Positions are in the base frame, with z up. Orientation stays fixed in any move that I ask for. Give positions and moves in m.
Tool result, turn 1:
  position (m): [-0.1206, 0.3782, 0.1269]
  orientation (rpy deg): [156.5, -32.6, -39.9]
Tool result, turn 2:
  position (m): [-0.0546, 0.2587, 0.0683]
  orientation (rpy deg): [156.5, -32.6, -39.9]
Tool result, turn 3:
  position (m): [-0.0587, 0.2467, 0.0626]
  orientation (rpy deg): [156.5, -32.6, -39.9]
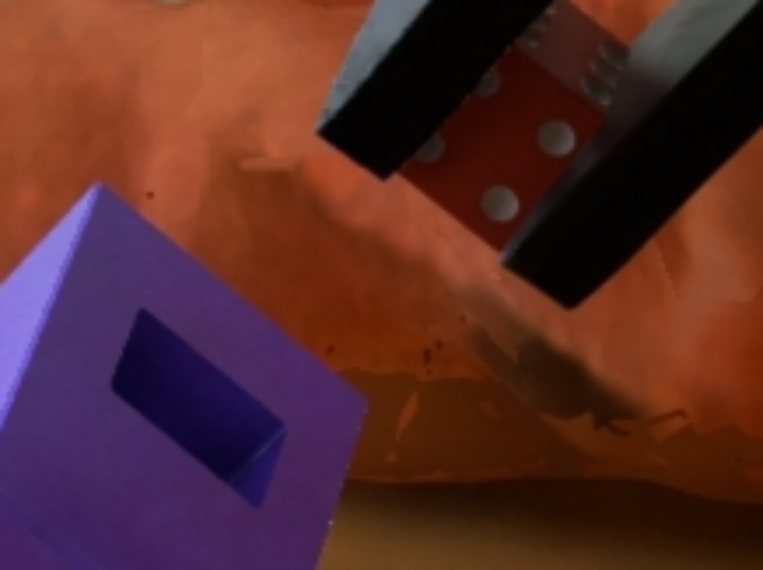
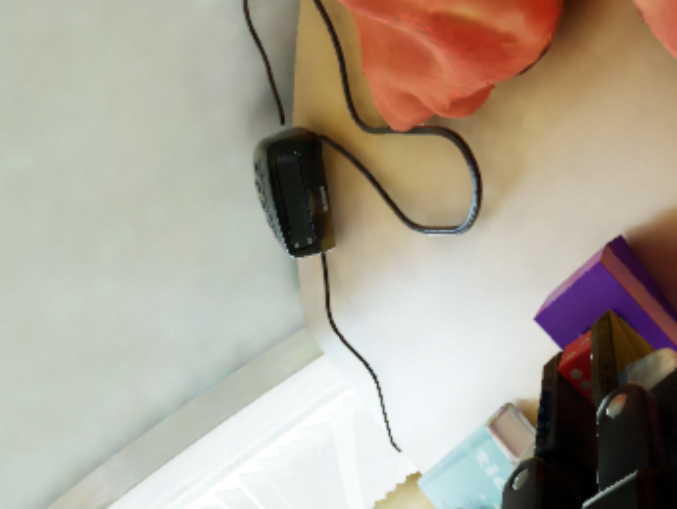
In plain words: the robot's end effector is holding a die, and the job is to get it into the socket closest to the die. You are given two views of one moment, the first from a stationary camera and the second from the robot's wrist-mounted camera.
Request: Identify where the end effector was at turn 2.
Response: [-0.0546, 0.2587, 0.0683]
